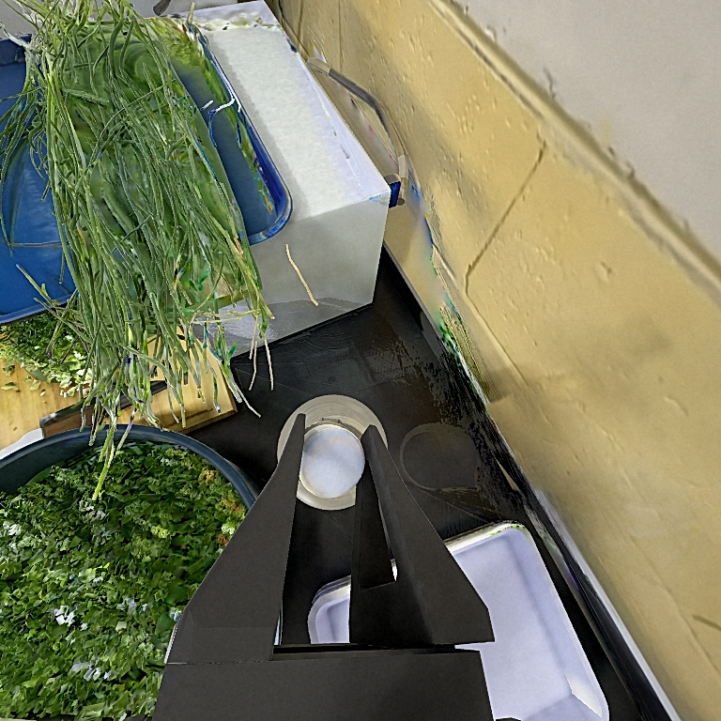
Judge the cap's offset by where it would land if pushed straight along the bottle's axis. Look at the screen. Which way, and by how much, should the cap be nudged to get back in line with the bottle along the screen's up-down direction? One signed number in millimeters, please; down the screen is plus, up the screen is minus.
-9 mm

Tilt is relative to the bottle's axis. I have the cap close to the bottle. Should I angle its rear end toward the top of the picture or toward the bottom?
Top

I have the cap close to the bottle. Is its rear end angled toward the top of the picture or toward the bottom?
Bottom

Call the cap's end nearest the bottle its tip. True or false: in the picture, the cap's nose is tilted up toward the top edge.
True

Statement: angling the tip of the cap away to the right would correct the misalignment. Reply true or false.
true

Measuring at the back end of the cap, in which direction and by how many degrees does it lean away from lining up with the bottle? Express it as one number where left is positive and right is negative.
-13°
